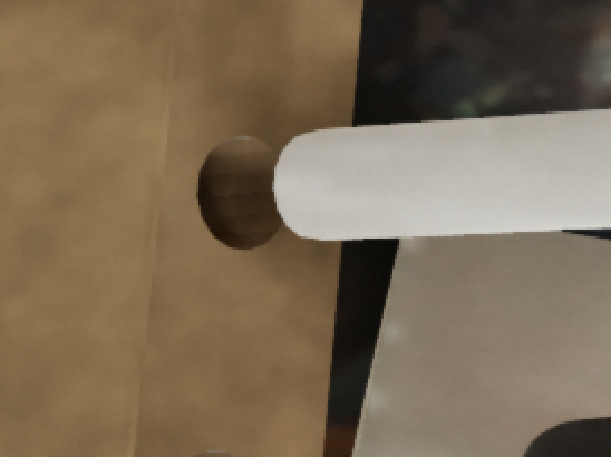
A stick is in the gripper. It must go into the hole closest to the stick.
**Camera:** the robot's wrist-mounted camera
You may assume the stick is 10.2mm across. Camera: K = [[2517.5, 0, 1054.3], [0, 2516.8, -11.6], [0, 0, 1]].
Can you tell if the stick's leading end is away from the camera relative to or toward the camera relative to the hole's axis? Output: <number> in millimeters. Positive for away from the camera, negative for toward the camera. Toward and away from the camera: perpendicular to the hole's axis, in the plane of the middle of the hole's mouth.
-0.2
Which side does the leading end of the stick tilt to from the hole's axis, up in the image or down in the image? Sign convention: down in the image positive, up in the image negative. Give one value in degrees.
-1
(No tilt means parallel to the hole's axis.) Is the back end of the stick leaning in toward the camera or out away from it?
away
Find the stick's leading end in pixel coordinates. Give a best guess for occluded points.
(312, 185)
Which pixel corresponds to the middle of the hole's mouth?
(243, 192)
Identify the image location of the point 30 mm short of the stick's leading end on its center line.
(568, 170)
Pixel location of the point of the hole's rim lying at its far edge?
(288, 188)
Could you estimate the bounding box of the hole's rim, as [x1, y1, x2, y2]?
[196, 134, 288, 250]
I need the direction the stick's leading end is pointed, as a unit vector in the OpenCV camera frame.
[-0.89, 0.08, 0.45]
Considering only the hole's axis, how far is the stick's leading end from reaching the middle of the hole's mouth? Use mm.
9.5 mm
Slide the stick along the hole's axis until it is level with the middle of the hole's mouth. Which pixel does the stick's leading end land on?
(242, 191)
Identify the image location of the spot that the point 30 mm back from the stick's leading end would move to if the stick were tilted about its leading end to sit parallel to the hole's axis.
(551, 163)
